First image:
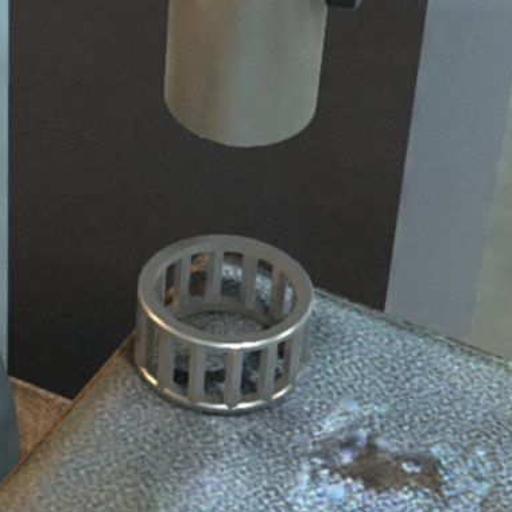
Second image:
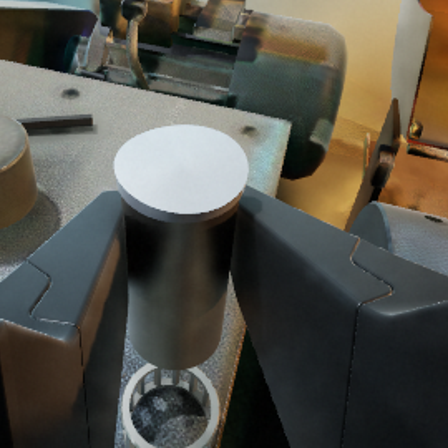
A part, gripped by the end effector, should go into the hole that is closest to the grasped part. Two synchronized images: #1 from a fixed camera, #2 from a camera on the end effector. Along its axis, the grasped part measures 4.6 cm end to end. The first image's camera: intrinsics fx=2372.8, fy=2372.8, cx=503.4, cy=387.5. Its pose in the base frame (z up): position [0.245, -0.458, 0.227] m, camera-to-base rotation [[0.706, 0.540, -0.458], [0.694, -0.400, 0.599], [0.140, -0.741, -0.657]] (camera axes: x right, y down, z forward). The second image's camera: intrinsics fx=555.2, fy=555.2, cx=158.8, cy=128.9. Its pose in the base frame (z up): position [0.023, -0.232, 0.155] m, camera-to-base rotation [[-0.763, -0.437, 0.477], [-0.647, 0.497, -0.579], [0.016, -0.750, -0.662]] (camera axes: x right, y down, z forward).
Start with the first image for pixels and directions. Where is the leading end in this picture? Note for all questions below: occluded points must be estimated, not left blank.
[240, 100]
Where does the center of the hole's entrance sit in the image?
[226, 288]
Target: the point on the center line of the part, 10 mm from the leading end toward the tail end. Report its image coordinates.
[245, 39]
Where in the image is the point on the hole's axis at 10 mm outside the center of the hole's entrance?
[231, 232]
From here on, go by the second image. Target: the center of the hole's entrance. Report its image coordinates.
[170, 405]
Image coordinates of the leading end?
[174, 327]
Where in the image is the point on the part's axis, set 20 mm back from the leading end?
[177, 266]
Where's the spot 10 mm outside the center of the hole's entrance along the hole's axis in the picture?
[171, 387]
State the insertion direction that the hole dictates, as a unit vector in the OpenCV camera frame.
[-0.02, 0.75, 0.66]
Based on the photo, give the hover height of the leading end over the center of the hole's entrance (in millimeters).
33.8
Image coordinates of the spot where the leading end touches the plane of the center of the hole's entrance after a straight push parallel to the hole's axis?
[170, 396]
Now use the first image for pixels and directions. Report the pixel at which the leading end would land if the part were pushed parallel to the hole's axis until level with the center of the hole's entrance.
[224, 297]
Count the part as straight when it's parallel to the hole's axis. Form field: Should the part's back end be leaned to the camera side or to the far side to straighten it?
The back end should be leaned 4° to the far side.
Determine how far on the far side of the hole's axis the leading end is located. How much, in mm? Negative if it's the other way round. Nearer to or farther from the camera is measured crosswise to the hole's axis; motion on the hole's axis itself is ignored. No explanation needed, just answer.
-2.2
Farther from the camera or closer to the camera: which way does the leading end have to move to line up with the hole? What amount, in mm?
2.2 mm farther
